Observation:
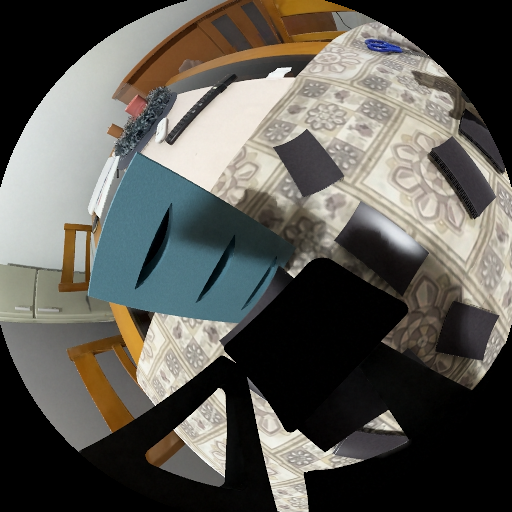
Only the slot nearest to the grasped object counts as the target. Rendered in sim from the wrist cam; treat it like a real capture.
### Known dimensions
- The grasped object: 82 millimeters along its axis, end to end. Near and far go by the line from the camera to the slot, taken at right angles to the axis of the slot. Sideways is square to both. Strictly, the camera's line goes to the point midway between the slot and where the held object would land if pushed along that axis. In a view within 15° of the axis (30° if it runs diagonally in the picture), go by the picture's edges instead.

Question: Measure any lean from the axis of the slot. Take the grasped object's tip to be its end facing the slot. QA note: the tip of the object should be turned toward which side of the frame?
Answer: Right
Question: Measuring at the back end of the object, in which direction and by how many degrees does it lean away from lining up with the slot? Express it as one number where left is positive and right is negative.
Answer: -2.8°
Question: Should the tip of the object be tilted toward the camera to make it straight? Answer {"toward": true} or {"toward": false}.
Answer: {"toward": false}
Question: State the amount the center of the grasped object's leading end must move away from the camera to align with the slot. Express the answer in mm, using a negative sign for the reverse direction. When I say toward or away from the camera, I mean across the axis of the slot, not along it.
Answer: 4.3
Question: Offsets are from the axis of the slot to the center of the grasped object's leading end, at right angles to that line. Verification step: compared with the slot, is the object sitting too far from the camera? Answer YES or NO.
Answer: NO
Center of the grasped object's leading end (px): (249, 307)
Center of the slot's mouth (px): (219, 273)
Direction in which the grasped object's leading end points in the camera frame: [-0.63, -0.58, 0.51]
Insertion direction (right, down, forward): [-0.53, -0.46, 0.72]
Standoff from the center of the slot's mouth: 38.7 mm
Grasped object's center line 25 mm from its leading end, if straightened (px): (281, 346)
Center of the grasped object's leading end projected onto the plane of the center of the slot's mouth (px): (218, 266)
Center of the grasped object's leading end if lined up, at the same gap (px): (249, 314)
